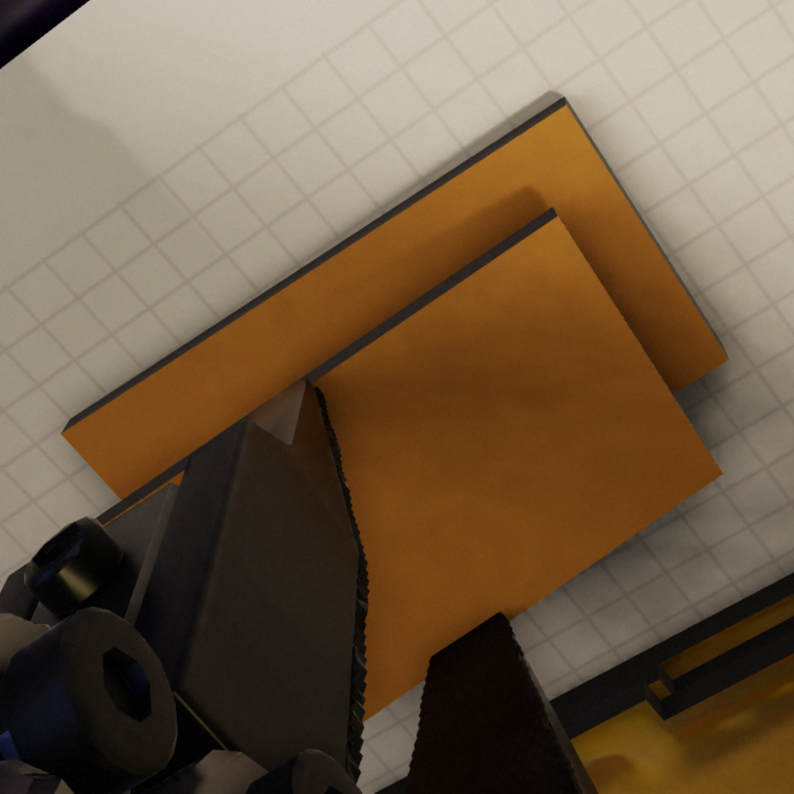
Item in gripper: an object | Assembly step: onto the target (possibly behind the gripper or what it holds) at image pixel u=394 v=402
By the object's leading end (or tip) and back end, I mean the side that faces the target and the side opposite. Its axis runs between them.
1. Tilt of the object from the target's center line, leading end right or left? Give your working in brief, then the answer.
Leading end at (377, 520)
10 mm back along its center line: (380, 577)
If it were straight, that would be at (366, 585)
The difference has a component of 12.3 px right
At about 11.23 px/mm, that's 12.3 / 11.23 = 1.1 mm
Its back end leans asin(1.1 / 10) = 6° that way, so its leading end points left
Final answer: left
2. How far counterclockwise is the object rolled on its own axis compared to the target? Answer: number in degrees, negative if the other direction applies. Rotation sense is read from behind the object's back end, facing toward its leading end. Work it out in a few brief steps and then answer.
Across its leading end, its midline runs from (120, 690) to (645, 341)
Matched to the target, that would run from (122, 693) to (644, 339)
So it's rolled about 1° clockwise
Final answer: -1
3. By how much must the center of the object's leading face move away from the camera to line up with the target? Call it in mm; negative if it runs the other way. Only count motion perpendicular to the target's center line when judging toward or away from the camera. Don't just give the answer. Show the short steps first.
Leading end at (377, 520), target at (394, 402)
Gap along the axis ≈ 7.5 mm
Pushed straight on, it lands at (383, 477)
Its miss has a component of 75.8 px away from the camera
Scale that way ≈ 8.66 px/mm
Offset = 75.8 / 8.66 = 8.8 mm
Final answer: -8.8
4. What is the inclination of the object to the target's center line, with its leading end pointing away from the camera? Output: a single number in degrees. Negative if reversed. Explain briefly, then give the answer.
Leading end at (377, 520)
10 mm back along its center line: (380, 577)
If it were straight, that would be at (366, 585)
The difference has a component of 9.1 px toward the camera
At about 9.4 px/mm, that's 9.1 / 9.4 = 1.0 mm
Its back end leans asin(1.0 / 10) = 6° that way, so its leading end points away from the camera
Final answer: 6
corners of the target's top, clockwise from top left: (58, 432), (564, 103), (749, 369), (251, 652)
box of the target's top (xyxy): [58, 103, 749, 652]
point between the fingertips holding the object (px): (379, 514)
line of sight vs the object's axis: 30 degrees
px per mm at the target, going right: 10.0
